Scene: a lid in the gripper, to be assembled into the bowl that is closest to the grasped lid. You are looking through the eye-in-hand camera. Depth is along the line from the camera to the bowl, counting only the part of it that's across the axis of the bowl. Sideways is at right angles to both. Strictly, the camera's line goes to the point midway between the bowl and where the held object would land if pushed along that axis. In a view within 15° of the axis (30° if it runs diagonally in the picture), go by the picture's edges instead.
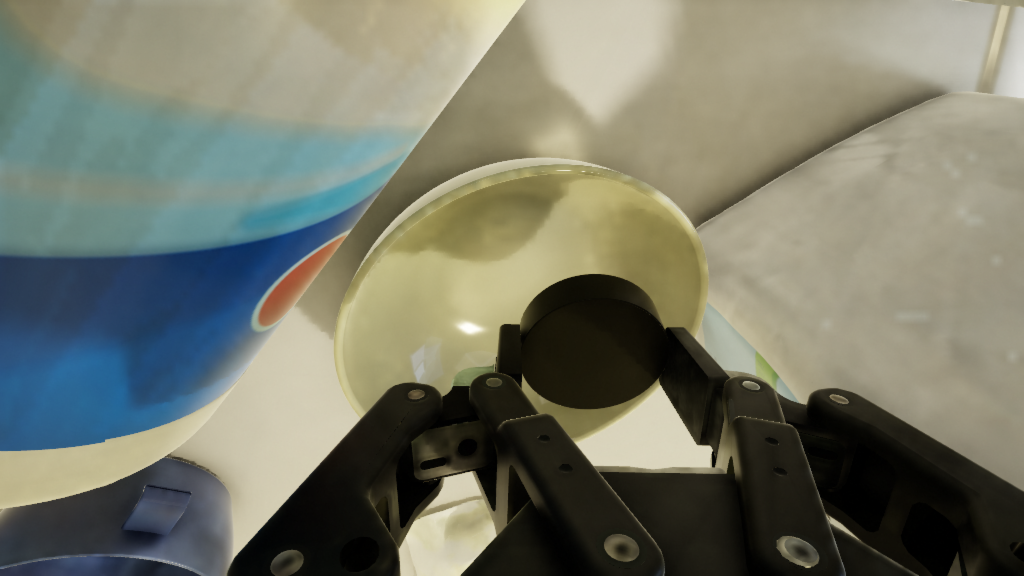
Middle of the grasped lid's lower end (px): (588, 331)
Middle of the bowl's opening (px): (533, 346)
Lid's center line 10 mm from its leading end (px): (592, 350)
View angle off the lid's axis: 40°
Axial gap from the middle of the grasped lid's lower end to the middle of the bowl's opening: 8.8 mm
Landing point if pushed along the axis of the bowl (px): (579, 315)
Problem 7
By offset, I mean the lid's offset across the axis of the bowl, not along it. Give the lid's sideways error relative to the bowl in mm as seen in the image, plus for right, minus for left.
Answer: +20.3 mm
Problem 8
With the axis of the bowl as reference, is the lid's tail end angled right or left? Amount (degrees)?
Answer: Left, 12°
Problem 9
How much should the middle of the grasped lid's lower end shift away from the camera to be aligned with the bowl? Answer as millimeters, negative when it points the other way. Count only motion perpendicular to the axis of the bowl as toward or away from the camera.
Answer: 4.6
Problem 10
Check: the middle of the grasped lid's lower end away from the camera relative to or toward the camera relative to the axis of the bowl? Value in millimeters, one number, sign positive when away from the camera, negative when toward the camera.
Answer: -4.6
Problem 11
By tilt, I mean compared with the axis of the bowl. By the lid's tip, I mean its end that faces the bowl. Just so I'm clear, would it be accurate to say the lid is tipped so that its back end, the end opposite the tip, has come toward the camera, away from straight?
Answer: Yes
